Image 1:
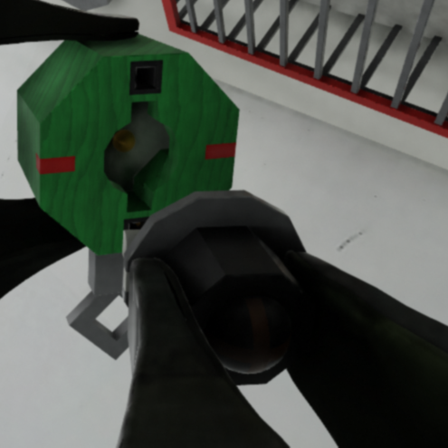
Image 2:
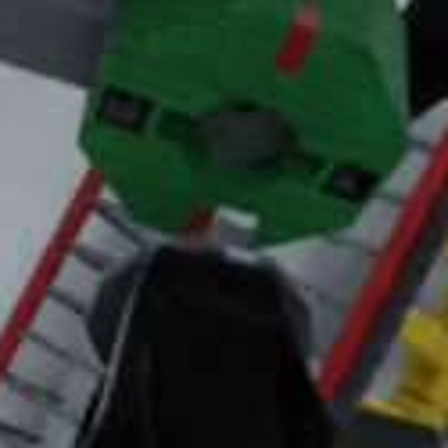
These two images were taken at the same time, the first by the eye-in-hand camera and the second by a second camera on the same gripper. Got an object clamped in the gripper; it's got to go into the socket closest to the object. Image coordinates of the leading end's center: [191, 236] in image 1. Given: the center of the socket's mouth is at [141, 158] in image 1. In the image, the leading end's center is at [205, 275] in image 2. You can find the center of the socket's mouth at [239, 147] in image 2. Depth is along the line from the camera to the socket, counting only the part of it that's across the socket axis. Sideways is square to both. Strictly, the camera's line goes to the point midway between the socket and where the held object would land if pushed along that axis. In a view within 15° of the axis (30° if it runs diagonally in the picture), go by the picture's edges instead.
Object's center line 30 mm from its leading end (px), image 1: [242, 325]
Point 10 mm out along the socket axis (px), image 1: [154, 170]
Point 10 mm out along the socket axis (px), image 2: [236, 181]
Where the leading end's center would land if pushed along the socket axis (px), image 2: [219, 130]
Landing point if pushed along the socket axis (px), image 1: [132, 175]
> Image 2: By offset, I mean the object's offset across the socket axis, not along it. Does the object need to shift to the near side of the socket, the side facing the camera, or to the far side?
far
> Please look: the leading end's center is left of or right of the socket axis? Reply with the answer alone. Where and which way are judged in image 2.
Left
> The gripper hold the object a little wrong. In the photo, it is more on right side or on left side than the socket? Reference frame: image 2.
Left side
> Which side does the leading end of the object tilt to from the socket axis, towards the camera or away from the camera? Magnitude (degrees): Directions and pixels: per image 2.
Away, 10 degrees
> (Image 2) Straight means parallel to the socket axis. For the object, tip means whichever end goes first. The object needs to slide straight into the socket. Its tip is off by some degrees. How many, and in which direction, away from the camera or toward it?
10 degrees, away from the camera.
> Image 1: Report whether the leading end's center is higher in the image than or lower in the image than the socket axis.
Lower
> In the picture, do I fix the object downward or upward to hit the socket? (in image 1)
Fix it upward in the picture.
